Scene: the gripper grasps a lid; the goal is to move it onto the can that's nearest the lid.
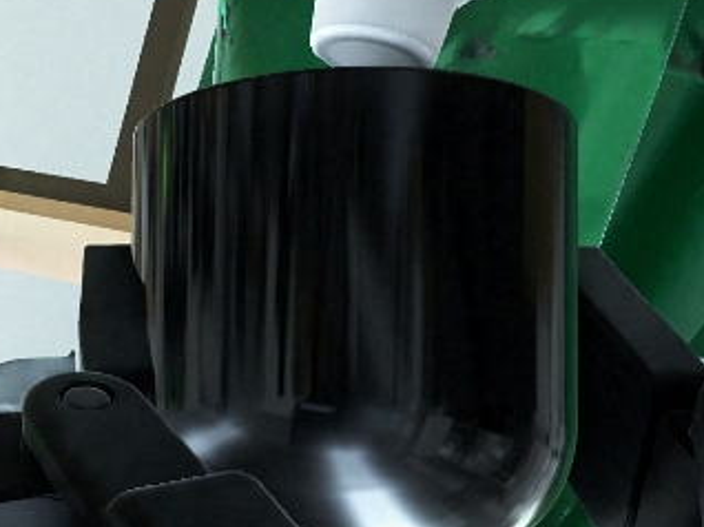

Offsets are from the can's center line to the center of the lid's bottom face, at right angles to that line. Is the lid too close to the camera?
No.
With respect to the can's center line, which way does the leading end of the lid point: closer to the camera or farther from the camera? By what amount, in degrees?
Farther, 1°
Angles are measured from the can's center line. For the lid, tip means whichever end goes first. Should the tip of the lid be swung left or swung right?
It should be swung right.
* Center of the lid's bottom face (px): (348, 141)
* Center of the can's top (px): (370, 59)
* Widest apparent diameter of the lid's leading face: 445 px
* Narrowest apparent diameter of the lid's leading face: 132 px
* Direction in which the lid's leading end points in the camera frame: [0.04, -0.99, 0.15]
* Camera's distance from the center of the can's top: 17.0 cm
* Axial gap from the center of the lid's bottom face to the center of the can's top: 10.3 mm
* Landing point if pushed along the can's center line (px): (367, 63)
